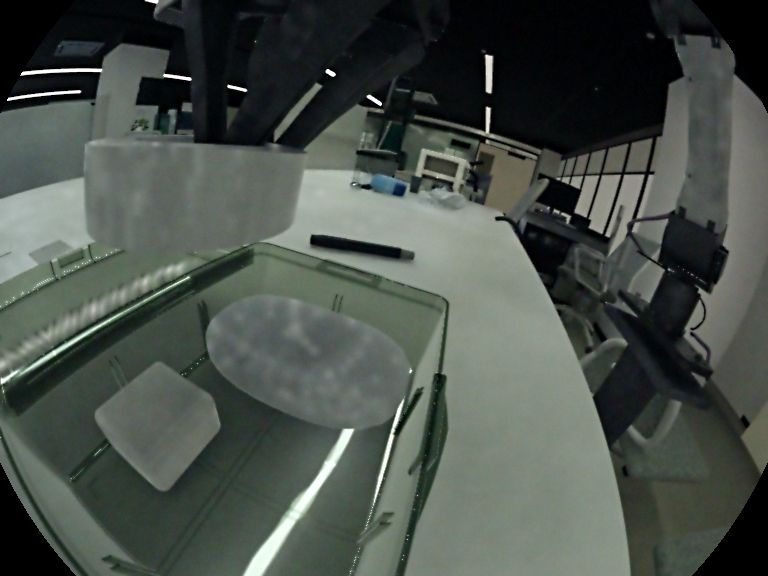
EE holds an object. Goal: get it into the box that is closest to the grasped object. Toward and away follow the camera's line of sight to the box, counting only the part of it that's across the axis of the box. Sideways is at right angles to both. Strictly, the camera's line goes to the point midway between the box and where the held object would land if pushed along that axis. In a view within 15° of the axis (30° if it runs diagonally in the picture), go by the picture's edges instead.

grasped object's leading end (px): (194, 209)
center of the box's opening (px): (255, 346)
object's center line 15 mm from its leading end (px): (198, 159)
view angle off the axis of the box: 51 degrees
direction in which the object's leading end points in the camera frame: [-0.27, 0.86, 0.43]
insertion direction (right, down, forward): [-0.22, 0.88, 0.42]
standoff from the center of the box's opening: 37.6 mm
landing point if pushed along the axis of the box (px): (199, 316)
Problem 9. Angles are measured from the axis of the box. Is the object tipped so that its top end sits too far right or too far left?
right
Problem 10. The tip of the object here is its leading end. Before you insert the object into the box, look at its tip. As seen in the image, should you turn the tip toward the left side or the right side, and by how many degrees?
The right side, 2 degrees
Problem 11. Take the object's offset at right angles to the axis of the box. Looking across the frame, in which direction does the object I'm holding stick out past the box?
To the left.
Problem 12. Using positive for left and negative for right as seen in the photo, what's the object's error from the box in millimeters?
+18.4 mm
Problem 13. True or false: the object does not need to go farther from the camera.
True
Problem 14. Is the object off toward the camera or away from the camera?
away from the camera
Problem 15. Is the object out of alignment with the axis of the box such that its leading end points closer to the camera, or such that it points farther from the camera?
farther
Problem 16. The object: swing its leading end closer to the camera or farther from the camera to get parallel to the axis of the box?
closer
